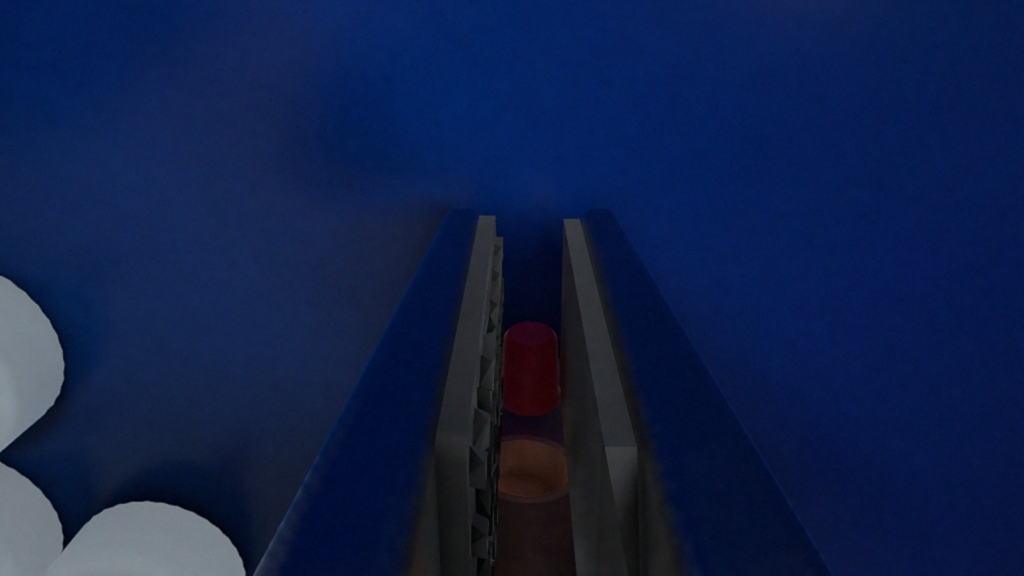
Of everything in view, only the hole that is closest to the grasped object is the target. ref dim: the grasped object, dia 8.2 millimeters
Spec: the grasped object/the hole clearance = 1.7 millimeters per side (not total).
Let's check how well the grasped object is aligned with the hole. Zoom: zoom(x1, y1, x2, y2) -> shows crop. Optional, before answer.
zoom(400, 310, 650, 560)
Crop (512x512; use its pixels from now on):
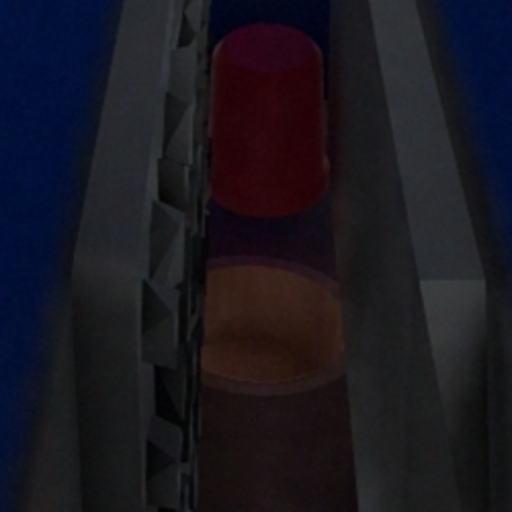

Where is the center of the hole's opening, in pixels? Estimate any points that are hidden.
[256, 320]

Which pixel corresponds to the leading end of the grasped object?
[266, 178]

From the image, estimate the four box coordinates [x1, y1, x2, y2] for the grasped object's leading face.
[203, 142, 329, 217]

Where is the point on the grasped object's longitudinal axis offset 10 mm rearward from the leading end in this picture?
[267, 47]

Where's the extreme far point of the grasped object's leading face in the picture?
[268, 142]

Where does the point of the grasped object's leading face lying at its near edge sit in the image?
[263, 217]

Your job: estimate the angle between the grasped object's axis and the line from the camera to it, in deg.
54.1

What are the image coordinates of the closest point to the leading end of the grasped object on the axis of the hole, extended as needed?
[262, 246]

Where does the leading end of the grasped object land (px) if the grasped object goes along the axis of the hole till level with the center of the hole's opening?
[260, 248]

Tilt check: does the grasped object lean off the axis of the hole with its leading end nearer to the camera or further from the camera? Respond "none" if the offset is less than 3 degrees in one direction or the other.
further

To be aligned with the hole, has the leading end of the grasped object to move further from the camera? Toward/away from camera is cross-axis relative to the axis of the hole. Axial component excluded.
no
